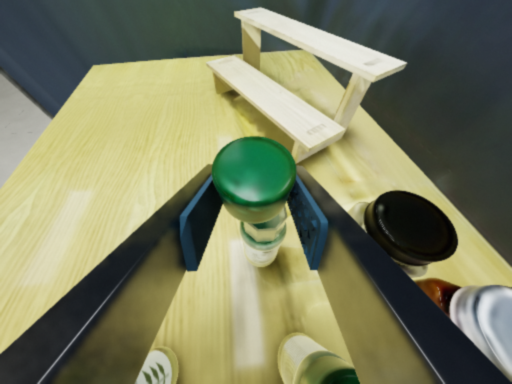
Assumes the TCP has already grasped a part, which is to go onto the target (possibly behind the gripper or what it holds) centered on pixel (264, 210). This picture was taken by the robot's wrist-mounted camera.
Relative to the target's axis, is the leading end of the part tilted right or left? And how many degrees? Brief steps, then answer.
Leading end at [254, 192]
20 mm back along its center line: [254, 169]
If it were straight, that would be at [254, 166]
The difference has a component of 0.0 px left
At about 2.35 px/mm, that's 0.0 / 2.35 = 0.0 mm
Its rear end leans asin(0.0 / 20) = 0° that way
So: 0 deg

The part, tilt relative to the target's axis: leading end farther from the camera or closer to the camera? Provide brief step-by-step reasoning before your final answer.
If it were straight, the part would be seen about 33° from end-on
It's seen about 28° from end-on
Its rear end leans 33 - 28 = 5° closer to the camera, so its leading end points farther from the camera
So: farther
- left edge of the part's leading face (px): [221, 190]
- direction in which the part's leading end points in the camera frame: [0.00, 0.47, 0.88]
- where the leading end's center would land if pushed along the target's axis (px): [254, 209]
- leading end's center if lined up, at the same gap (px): [266, 192]
